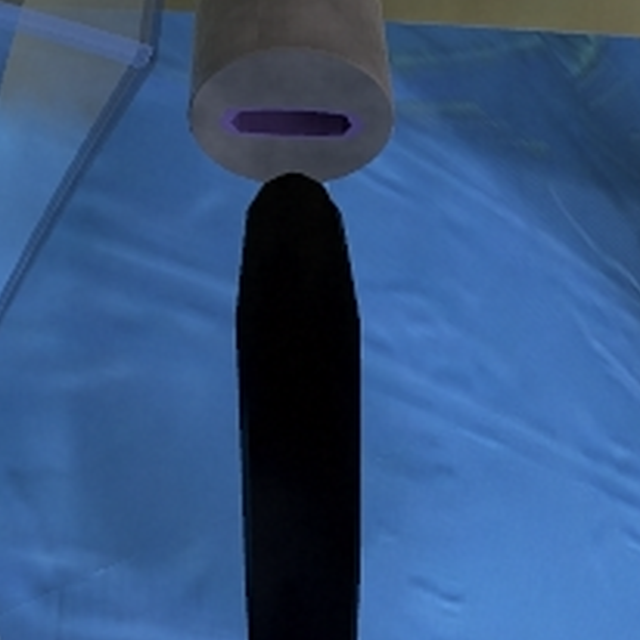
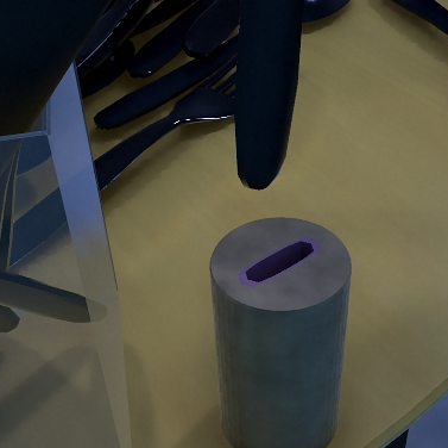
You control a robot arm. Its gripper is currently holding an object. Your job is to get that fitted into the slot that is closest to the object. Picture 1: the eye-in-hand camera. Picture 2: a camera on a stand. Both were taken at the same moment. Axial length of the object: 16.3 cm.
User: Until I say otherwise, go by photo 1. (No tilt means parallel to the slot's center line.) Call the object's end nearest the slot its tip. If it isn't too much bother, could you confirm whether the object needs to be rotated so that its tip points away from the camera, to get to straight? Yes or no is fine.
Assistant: Yes
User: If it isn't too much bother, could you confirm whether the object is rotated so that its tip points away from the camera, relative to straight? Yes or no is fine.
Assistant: No
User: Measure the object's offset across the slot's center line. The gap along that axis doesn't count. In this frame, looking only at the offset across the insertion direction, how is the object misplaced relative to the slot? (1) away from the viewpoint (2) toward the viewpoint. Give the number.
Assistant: 2
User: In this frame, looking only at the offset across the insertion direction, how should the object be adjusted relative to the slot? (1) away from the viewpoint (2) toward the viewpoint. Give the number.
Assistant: 1
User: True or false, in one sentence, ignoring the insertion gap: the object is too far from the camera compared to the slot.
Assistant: False, it is not too far from the camera.
